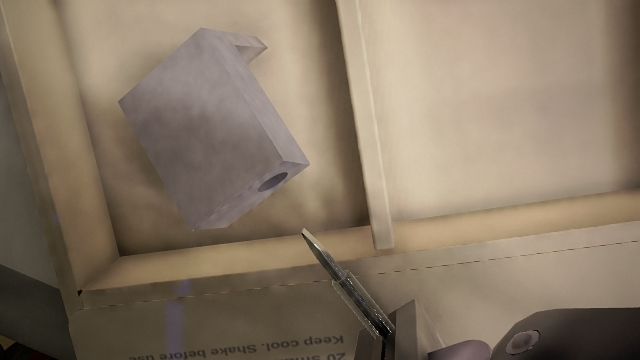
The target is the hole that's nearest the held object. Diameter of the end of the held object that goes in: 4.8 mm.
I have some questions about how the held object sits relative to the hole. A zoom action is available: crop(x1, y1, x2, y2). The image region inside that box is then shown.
crop(190, 140, 410, 360)
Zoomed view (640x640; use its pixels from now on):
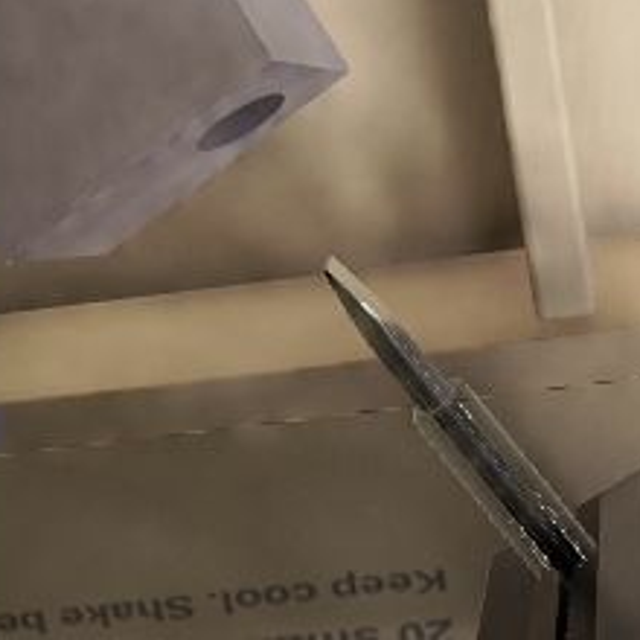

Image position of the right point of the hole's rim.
[284, 96]

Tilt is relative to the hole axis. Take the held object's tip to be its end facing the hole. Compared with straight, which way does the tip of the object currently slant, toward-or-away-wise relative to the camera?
Toward the camera

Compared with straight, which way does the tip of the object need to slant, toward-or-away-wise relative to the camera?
Away from the camera

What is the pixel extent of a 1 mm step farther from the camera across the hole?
3.7

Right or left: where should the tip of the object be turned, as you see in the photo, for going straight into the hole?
right

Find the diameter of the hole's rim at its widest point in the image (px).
101 px

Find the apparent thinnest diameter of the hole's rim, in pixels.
27 px

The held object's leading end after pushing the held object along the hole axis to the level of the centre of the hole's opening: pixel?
[240, 122]

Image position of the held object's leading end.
[327, 263]

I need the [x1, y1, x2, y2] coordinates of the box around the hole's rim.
[197, 93, 284, 151]

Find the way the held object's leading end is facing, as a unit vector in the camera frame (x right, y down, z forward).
[-0.60, -0.77, -0.22]

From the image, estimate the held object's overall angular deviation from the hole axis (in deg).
26.4°
